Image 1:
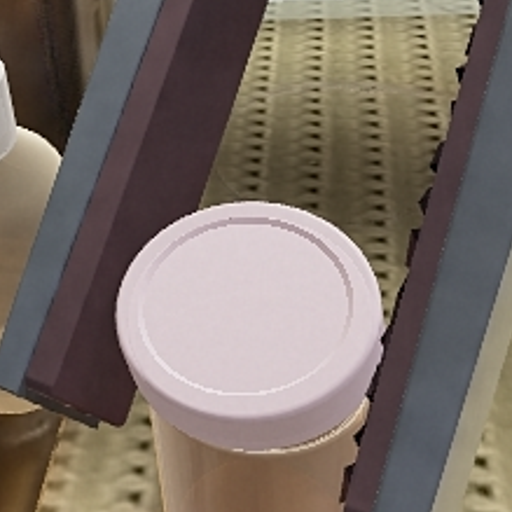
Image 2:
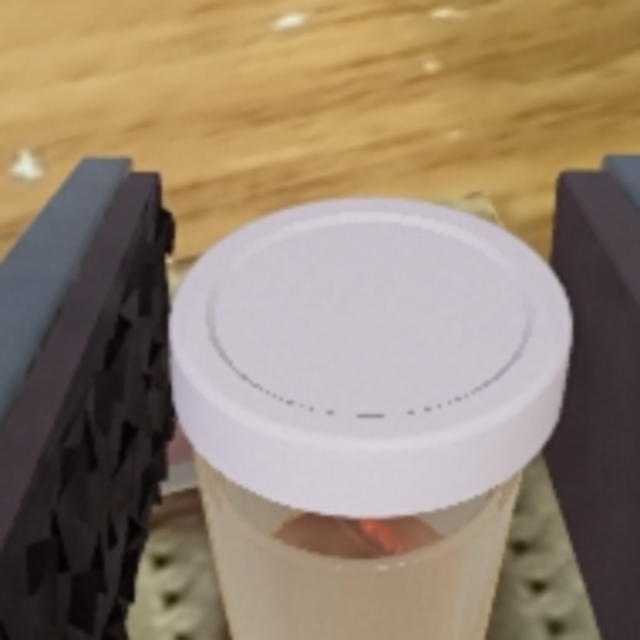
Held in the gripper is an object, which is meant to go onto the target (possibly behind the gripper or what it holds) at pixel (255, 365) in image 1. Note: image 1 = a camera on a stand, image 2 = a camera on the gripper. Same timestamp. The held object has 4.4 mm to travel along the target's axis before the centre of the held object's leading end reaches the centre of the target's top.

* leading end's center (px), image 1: [250, 333]
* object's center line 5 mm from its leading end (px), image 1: [242, 304]
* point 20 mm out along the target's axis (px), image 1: [248, 205]
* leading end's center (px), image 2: [365, 379]
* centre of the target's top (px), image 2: [358, 420]
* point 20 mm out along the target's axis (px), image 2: [363, 210]
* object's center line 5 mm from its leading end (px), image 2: [367, 315]
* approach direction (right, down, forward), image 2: [0.08, 0.53, 0.84]
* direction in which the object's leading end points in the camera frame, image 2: [0.06, 0.72, 0.69]
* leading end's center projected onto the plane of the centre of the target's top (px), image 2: [363, 418]
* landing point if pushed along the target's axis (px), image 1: [251, 365]

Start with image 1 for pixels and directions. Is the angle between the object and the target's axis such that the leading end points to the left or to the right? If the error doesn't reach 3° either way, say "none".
right

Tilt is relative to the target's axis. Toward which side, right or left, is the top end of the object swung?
left

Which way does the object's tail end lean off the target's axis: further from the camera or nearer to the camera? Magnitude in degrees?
nearer, 13°
